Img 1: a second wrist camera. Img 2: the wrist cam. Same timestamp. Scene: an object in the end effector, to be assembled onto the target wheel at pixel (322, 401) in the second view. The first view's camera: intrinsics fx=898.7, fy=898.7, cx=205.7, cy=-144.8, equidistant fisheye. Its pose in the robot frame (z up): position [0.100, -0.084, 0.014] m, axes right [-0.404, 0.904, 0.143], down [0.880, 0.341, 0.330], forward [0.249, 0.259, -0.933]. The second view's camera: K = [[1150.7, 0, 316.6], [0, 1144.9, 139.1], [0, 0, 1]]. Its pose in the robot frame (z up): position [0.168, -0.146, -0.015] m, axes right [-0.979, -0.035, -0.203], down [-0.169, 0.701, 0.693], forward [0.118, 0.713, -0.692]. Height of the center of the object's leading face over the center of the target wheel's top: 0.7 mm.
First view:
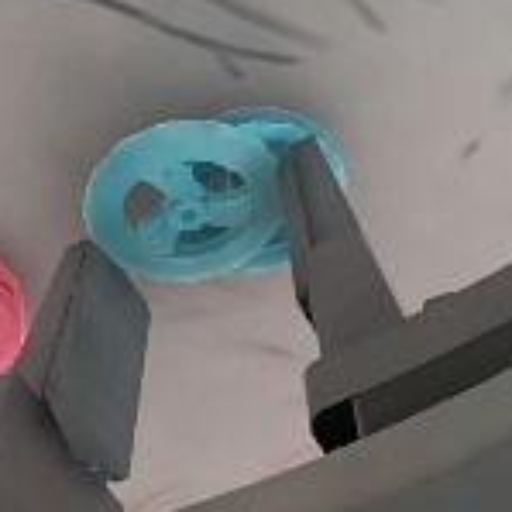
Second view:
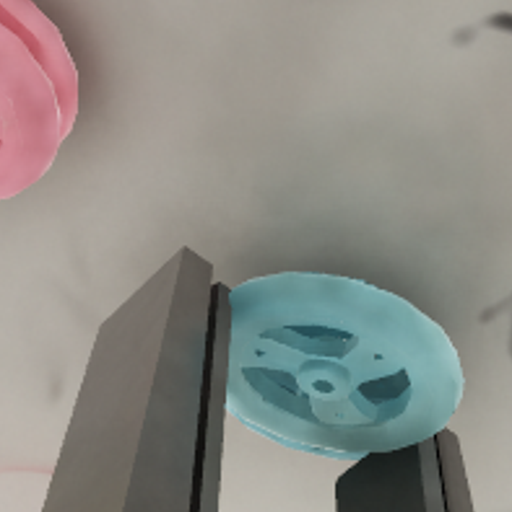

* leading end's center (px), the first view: x=185, y=194
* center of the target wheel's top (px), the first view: x=254, y=212
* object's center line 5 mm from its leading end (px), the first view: x=189, y=216
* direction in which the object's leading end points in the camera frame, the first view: [-0.14, -0.32, 0.94]
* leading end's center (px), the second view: x=331, y=350
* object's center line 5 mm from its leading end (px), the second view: x=323, y=386
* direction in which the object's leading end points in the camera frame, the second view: [0.20, -0.69, 0.70]
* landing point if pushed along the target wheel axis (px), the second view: x=332, y=345
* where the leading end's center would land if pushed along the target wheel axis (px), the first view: x=184, y=191
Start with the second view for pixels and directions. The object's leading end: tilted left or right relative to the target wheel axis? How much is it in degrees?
0 degrees
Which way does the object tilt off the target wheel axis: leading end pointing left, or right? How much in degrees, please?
0 degrees
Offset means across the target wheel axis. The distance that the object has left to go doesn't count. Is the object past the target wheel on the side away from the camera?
No
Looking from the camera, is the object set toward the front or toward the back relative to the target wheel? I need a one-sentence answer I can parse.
It is set toward the front.
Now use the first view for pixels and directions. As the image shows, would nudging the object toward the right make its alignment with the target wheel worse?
No
